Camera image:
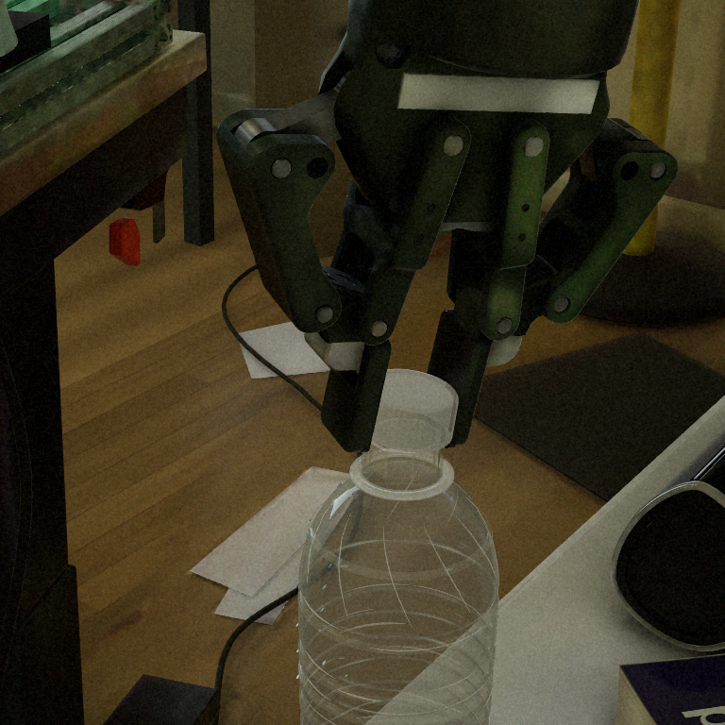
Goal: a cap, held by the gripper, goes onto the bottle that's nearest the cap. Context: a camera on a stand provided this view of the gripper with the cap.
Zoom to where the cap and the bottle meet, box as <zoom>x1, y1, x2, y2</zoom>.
<zoom>320, 360, 460, 500</zoom>
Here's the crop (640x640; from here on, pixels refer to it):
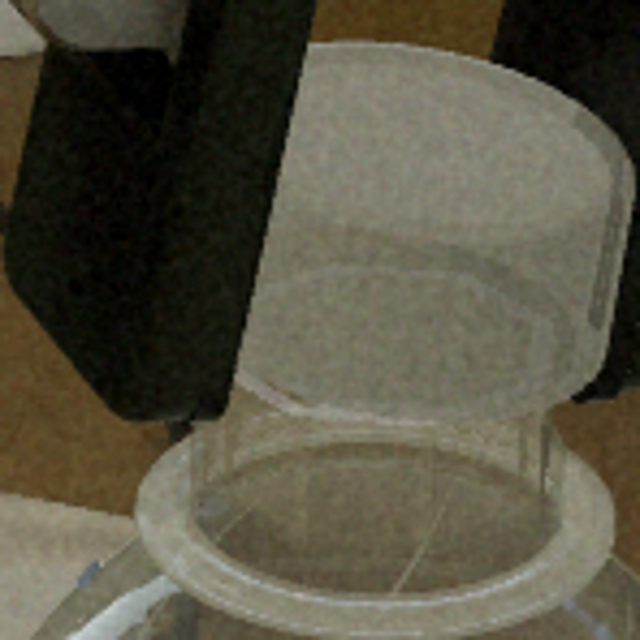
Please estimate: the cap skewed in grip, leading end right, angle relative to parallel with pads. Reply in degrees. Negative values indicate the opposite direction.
1
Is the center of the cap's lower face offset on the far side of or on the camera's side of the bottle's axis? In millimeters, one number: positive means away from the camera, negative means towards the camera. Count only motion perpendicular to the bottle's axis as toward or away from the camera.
-3.0
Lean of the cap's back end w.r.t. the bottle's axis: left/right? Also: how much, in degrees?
right, 8°
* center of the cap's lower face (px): (386, 315)
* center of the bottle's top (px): (380, 343)
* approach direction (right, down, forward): [-0.02, 0.90, 0.43]
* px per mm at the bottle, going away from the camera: 7.0
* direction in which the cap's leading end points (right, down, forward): [-0.15, 0.89, 0.42]
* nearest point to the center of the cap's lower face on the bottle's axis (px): (382, 294)
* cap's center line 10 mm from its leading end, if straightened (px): (390, 179)
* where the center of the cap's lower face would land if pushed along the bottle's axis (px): (384, 364)
